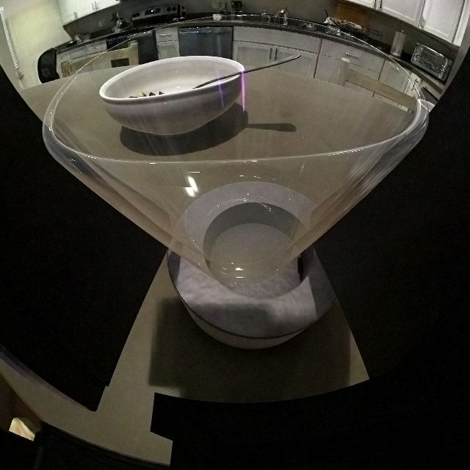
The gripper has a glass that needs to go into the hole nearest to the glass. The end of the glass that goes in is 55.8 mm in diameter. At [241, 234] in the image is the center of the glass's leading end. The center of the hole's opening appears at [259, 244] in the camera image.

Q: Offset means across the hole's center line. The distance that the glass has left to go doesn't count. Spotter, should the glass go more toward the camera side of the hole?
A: No
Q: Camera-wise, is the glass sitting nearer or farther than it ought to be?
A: nearer
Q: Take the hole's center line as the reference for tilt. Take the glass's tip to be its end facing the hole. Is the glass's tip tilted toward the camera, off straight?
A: No.
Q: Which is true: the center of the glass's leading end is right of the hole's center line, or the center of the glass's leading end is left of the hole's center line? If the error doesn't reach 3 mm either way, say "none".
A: Left
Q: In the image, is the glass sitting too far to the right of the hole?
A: No
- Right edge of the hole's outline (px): [313, 252]
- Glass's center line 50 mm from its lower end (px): [237, 154]
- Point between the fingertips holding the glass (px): [238, 222]
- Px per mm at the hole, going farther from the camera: 1.7
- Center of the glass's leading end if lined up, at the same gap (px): [261, 234]
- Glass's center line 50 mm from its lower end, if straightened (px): [248, 142]
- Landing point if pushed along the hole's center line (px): [240, 244]
